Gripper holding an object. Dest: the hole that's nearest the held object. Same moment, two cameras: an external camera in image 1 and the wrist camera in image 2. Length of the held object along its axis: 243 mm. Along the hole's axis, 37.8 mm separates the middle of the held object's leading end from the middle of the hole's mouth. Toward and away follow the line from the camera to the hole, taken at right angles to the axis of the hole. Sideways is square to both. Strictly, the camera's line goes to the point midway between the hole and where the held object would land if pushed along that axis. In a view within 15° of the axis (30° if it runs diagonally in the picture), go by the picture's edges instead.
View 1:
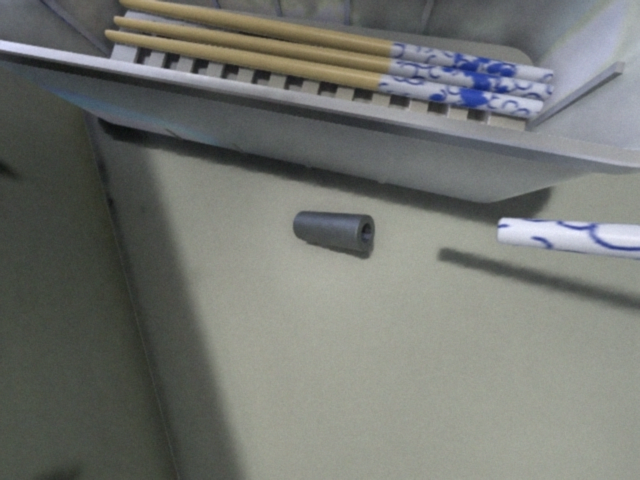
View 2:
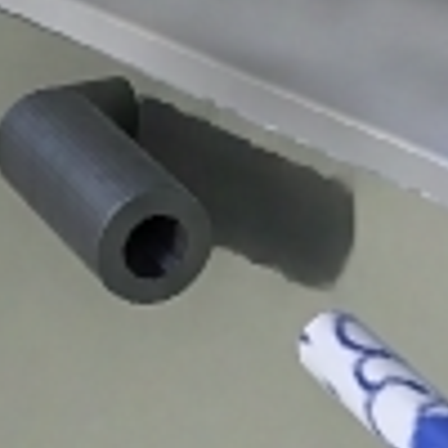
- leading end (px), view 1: (496, 230)
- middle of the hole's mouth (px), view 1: (366, 233)
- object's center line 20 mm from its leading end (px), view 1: (619, 240)
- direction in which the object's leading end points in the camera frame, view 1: [-0.75, -0.14, 0.65]
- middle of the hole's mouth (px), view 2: (155, 247)
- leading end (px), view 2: (327, 339)
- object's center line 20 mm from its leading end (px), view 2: (422, 427)
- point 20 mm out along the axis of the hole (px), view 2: (227, 318)
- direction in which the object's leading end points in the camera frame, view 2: [-0.47, -0.34, 0.81]
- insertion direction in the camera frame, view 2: [-0.47, -0.34, 0.82]
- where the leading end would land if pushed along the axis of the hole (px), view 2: (179, 202)
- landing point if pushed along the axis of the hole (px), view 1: (371, 220)

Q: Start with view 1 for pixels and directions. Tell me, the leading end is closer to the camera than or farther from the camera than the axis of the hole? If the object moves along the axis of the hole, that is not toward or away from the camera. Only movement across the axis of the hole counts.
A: farther

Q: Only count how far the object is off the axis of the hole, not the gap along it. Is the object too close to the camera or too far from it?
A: Too far

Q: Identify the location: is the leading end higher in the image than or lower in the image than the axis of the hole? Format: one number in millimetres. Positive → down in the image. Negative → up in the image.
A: -5.1

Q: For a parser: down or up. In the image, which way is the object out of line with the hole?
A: up
